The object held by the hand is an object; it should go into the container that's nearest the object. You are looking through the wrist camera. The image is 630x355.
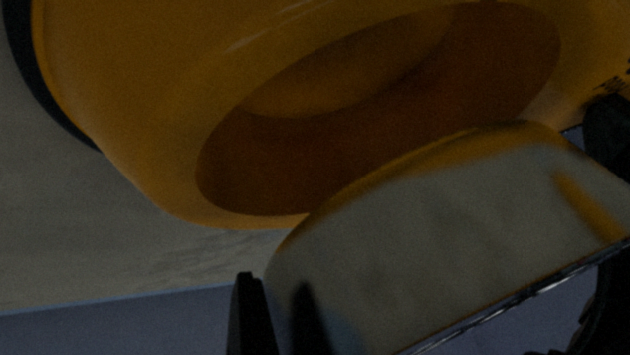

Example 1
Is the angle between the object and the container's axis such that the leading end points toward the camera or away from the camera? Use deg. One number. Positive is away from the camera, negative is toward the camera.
2.2

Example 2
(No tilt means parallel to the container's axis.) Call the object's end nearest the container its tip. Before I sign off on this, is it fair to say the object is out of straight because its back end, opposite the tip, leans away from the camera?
No

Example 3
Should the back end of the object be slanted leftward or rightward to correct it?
It should be slanted leftward.

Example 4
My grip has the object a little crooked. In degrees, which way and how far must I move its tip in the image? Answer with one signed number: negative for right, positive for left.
-8.0°
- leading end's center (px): [398, 212]
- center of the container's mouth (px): [376, 140]
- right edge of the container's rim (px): [556, 65]
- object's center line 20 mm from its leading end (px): [428, 264]
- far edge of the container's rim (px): [394, 188]
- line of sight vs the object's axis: 74.2°
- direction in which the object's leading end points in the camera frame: [-0.42, -0.84, 0.34]
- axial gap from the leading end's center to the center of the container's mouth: 27.2 mm
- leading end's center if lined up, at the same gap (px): [403, 210]
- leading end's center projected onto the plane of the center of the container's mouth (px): [371, 142]
